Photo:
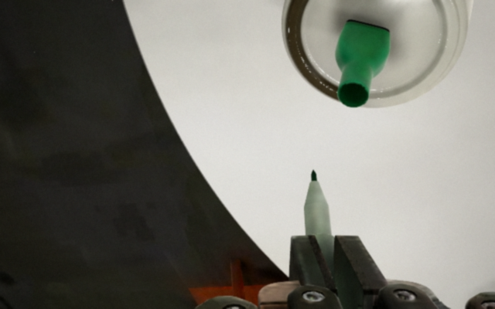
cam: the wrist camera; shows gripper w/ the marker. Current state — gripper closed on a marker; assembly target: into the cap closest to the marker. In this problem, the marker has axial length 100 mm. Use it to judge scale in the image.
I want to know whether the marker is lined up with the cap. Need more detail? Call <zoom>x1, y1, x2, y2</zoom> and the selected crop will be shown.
<zoom>230, 40, 490, 300</zoom>
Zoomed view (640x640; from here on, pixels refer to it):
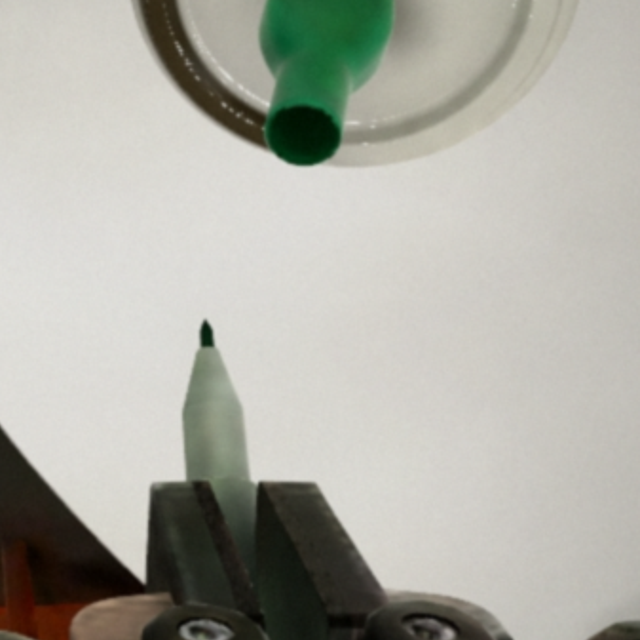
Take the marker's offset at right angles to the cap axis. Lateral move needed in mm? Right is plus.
7 mm
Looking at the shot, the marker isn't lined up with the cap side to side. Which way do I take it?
Right
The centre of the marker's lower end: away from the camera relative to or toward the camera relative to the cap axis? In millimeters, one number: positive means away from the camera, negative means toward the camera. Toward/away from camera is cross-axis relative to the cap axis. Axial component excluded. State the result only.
21
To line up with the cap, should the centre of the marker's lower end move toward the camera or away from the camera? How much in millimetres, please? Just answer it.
toward, 21 mm
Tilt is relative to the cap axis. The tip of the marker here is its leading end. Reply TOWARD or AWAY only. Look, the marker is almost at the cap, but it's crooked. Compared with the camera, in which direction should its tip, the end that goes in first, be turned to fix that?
AWAY
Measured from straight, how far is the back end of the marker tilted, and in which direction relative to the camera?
24°, away from the camera
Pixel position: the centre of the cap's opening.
x=302, y=135
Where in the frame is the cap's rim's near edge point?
x=309, y=106
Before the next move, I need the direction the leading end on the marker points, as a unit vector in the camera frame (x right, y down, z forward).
[-0.02, -0.89, 0.45]
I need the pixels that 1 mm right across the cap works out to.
7.3
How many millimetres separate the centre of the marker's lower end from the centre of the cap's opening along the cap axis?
18 mm
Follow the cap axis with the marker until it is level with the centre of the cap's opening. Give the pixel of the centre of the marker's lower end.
x=225, y=240
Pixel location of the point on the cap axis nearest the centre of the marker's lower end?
x=286, y=210
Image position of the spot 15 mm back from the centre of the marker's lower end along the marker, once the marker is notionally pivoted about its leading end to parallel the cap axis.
x=186, y=389
